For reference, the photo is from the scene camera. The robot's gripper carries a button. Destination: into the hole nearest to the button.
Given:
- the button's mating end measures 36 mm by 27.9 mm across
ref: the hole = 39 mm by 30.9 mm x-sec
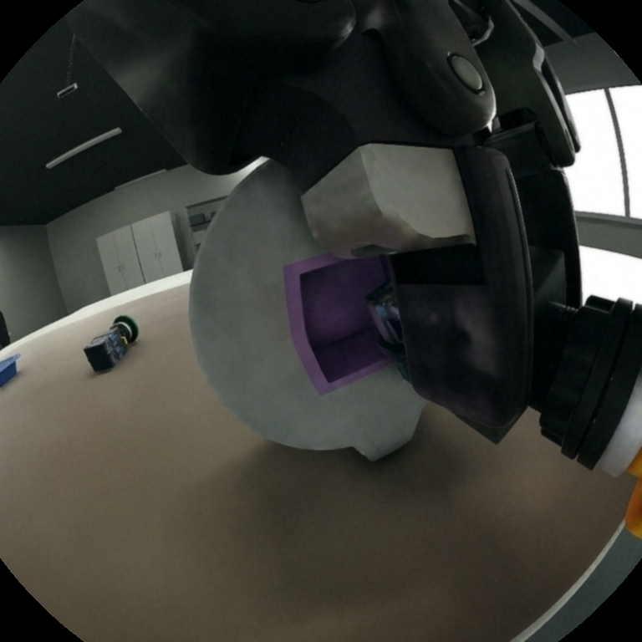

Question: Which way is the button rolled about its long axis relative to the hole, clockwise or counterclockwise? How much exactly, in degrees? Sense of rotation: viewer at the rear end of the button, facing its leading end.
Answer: 17° counterclockwise
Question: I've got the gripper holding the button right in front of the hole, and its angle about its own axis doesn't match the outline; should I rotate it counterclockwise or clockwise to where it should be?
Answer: Rotate it 17° clockwise.
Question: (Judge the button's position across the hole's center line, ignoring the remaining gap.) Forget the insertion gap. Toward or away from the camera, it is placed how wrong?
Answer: Too far away from the camera
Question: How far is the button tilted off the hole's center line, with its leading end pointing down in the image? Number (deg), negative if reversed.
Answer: 0
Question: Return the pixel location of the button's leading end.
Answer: (420, 307)
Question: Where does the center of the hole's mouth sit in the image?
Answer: (373, 311)
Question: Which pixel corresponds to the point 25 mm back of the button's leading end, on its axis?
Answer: (488, 332)
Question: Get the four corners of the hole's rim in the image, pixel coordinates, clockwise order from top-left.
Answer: (290, 276), (420, 239), (430, 336), (321, 386)
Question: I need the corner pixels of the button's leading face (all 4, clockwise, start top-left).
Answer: (355, 303), (442, 237), (465, 311), (393, 377)
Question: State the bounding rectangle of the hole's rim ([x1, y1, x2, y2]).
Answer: [290, 239, 430, 386]
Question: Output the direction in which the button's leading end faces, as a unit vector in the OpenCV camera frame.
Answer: [-0.37, -0.26, 0.89]
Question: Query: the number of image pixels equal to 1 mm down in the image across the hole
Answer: 3.7
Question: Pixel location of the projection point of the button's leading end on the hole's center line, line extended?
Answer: (376, 312)
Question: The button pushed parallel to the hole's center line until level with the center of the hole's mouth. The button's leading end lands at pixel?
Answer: (417, 306)
